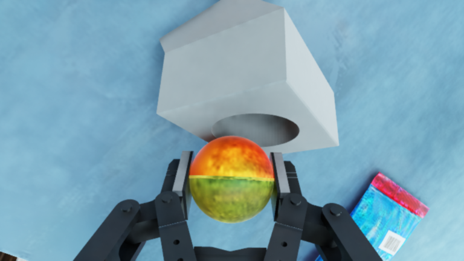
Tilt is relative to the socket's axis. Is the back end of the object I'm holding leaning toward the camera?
No.
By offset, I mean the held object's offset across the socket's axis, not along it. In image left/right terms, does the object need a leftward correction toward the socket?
No
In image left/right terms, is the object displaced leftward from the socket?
Yes
